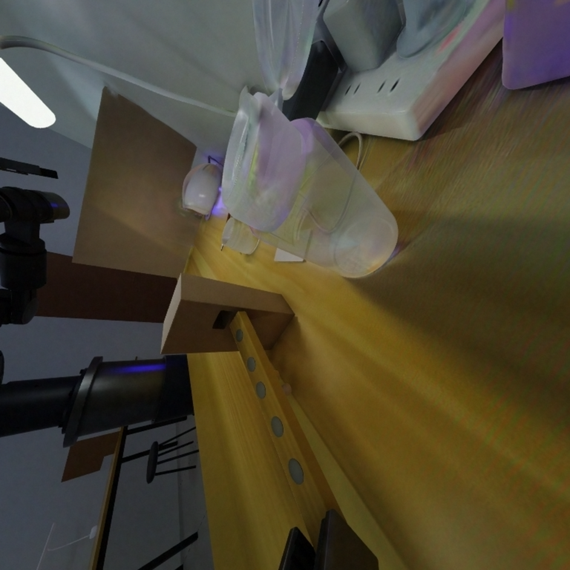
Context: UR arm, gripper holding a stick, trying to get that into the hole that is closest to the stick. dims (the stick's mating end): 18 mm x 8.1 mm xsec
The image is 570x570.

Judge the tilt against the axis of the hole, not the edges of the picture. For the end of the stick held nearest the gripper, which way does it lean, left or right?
right
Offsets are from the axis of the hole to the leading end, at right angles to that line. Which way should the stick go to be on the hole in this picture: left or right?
left
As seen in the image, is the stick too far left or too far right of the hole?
Too far right
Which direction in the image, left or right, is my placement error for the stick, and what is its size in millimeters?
Right, 12.0 mm
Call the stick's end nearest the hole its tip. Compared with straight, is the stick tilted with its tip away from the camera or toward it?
It's tilted with its tip toward the camera.
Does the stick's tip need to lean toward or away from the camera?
It needs to lean away from the camera.
